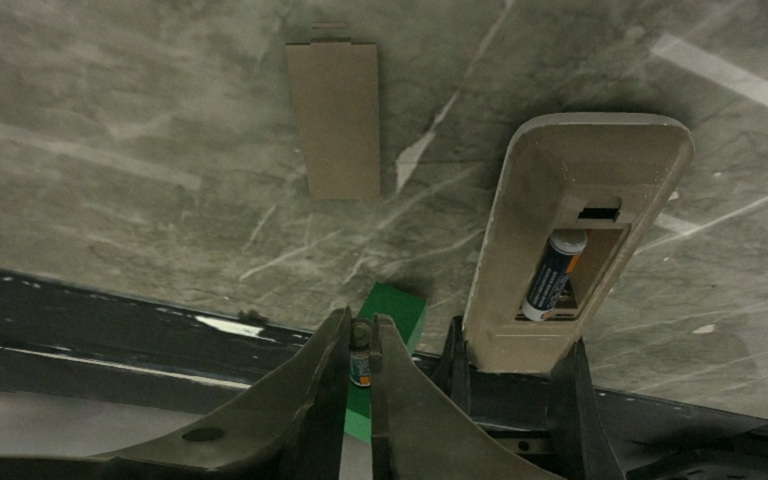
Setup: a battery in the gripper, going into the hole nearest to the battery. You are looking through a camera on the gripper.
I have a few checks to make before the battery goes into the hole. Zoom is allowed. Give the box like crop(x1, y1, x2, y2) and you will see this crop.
crop(320, 310, 430, 420)
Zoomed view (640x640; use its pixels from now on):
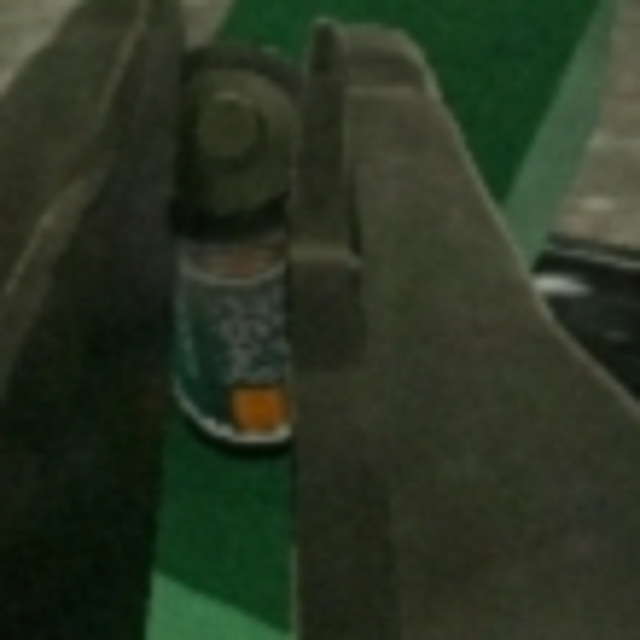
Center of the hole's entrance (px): (256, 376)
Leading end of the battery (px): (256, 360)
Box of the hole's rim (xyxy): [168, 295, 344, 460]
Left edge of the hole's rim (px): (168, 379)
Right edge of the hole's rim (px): (344, 372)
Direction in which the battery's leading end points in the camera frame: [0.00, 0.49, 0.87]
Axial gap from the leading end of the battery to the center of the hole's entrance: 3.2 mm
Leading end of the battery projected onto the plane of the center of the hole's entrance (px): (257, 382)
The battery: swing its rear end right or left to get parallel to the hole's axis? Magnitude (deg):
Right, 1°
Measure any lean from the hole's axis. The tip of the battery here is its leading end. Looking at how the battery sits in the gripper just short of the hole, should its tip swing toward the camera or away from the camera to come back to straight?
Its tip should swing 11° toward the camera.
